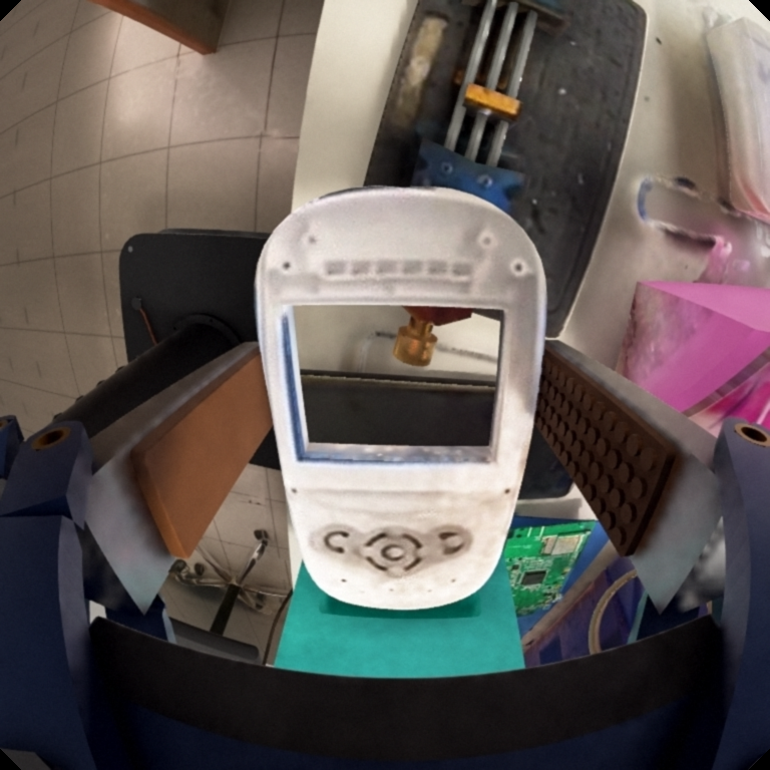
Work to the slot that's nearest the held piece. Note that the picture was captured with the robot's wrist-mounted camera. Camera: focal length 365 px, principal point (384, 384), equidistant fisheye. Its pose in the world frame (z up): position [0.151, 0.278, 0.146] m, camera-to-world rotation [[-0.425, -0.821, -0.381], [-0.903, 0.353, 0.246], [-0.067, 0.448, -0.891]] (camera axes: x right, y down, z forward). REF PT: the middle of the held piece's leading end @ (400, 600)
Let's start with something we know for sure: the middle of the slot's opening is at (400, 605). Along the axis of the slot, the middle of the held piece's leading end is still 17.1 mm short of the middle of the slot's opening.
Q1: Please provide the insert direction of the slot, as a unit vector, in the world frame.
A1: [-0.92, 0.40, 0.00]
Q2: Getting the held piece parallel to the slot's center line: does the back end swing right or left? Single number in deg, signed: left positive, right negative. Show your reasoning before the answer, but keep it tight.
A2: Leading end at (400, 600)
50 mm back along its center line: (402, 497)
If it were straight, that would be at (400, 511)
The difference has a component of 2.3 px right
At about 3.59 px/mm, that's 2.3 / 3.59 = 0.6 mm
Its back end leans asin(0.6 / 50) = 1° that way, so its leading end points left
Answer: +1
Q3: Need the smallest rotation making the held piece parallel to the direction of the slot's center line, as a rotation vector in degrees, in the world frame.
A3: [-3, -6, 0]
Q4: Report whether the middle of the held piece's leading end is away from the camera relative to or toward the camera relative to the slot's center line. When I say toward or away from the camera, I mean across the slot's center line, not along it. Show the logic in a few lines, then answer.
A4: Leading end at (400, 600), slot at (400, 605)
Gap along the axis ≈ 17.1 mm
Pushed straight in, it lands at (400, 620)
Its miss has a component of 15.0 px toward the camera
Scale that way ≈ 2.04 px/mm
Offset = 15.0 / 2.04 = 7.4 mm
Answer: Toward
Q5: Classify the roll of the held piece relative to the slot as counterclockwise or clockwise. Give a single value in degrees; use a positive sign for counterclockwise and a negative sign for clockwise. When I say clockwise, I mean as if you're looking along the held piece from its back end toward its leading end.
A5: +2
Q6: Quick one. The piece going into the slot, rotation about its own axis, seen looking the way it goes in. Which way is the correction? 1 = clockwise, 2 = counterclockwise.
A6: 1
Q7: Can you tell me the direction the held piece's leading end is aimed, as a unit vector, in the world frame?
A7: [-0.91, 0.40, 0.12]
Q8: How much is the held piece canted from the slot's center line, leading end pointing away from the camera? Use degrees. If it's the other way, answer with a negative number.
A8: -7
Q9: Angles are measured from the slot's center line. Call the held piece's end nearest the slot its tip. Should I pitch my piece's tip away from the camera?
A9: Yes.
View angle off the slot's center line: 29 degrees
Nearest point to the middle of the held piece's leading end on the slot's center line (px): (400, 584)
